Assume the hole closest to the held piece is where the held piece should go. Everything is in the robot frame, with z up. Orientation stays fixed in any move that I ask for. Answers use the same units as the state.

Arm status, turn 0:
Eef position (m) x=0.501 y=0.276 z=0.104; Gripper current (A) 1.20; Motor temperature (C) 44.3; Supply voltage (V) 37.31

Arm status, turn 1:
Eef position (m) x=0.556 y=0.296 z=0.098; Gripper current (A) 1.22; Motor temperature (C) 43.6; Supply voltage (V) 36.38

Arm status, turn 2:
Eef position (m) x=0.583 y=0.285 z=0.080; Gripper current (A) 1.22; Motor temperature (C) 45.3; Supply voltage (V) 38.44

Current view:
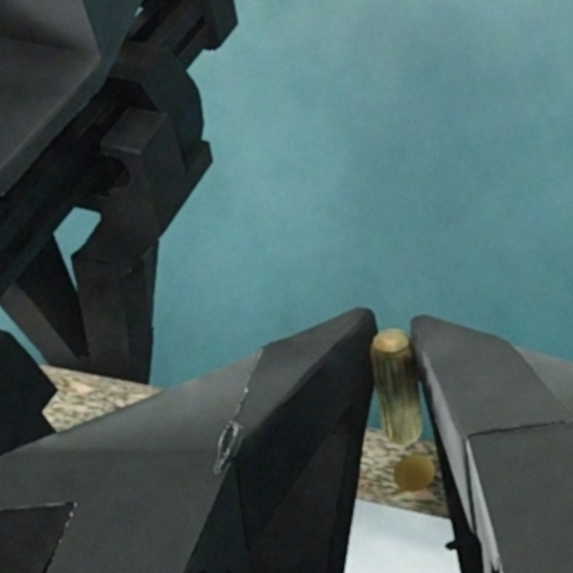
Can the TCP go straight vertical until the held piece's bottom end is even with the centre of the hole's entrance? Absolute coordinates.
x=0.583 y=0.285 z=0.076
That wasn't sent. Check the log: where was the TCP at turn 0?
x=0.501 y=0.276 z=0.104
